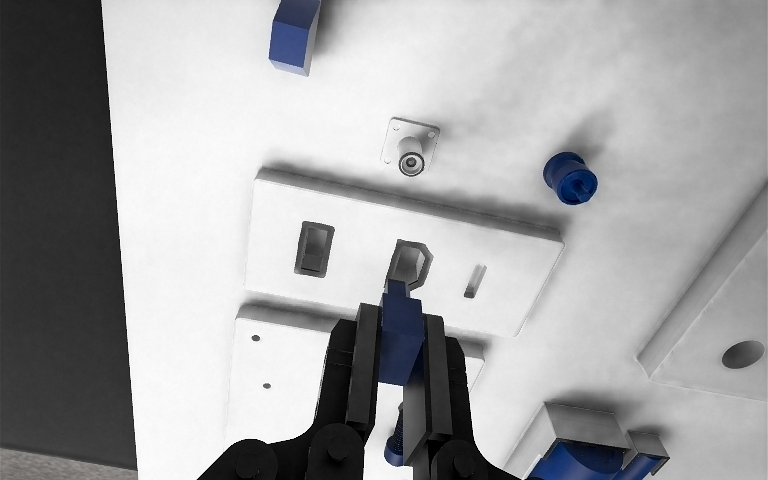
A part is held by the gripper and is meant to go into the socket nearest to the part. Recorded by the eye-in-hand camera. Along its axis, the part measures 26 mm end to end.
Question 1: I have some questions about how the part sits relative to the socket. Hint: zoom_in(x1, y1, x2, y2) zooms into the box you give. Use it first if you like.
zoom_in(260, 180, 490, 410)
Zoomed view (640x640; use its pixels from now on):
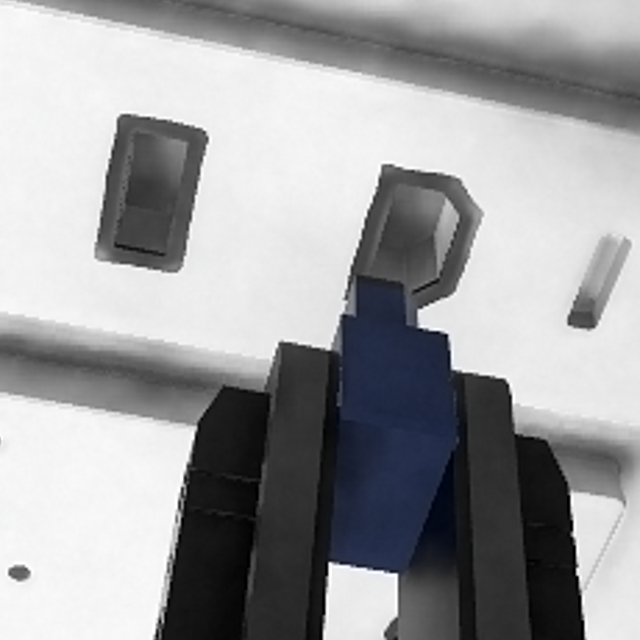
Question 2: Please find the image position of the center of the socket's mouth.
(414, 244)
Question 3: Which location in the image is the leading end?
(371, 332)
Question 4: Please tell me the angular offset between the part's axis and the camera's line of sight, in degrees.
41
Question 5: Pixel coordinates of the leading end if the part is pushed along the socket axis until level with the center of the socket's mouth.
(367, 208)
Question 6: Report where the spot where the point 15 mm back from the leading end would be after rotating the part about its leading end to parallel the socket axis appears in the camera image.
(374, 420)
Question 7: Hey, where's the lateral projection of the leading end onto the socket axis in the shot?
(425, 371)
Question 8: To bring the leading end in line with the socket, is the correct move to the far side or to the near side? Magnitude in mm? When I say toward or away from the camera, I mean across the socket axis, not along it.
6.5 mm to the far side
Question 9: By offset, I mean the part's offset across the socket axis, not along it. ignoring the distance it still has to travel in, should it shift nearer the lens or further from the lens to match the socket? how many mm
further from the lens, 6.5 mm
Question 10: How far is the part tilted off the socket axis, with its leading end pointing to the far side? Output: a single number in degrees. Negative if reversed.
-1
